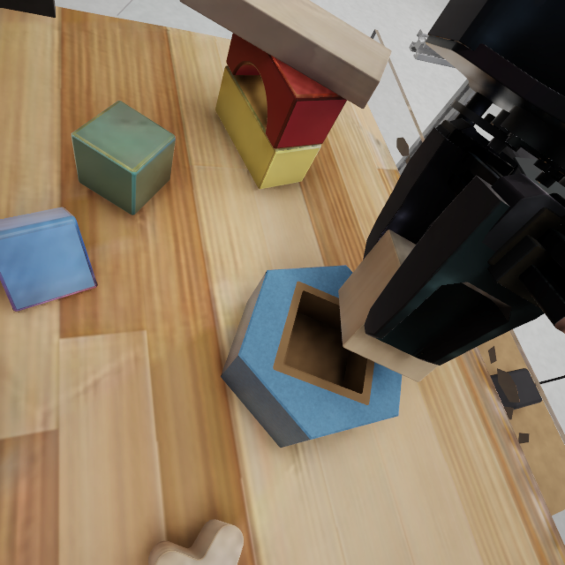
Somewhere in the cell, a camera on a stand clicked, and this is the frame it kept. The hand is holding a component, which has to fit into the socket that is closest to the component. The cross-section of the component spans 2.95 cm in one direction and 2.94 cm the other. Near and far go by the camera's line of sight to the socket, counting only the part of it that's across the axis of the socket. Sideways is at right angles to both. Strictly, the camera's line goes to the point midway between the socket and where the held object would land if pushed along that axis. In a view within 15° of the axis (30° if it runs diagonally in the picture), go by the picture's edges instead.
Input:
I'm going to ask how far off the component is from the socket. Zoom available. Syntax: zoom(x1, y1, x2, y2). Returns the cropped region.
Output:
zoom(260, 260, 480, 480)
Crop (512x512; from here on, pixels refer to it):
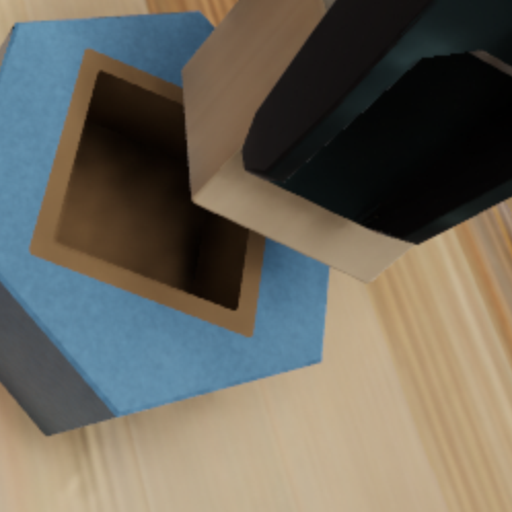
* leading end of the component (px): [267, 171]
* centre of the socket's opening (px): [165, 185]
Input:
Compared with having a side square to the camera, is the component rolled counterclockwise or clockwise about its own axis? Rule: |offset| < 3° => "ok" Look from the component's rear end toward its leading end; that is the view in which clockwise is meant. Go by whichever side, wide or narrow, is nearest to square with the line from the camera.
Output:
counterclockwise
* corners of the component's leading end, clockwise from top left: [179, 70], [329, 146], [368, 286], [189, 203]
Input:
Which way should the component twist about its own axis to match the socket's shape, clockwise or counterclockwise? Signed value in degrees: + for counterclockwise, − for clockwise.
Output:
-0.5
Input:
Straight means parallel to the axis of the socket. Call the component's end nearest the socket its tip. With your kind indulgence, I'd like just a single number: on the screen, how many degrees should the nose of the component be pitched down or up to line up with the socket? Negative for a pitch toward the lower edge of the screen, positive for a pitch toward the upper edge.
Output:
+10.6°
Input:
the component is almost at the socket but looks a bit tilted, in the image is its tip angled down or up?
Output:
its tip is angled down.
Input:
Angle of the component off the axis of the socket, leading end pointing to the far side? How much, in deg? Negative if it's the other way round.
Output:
-21.6
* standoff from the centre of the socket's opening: 16.8 mm
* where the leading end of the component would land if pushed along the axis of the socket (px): [212, 206]
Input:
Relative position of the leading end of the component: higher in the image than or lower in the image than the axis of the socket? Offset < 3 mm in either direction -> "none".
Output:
lower
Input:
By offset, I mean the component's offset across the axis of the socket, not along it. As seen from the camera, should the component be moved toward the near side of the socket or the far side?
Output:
near
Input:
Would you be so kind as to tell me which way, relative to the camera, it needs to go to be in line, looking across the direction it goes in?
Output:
Toward the camera
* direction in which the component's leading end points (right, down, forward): [-0.48, 0.70, 0.53]
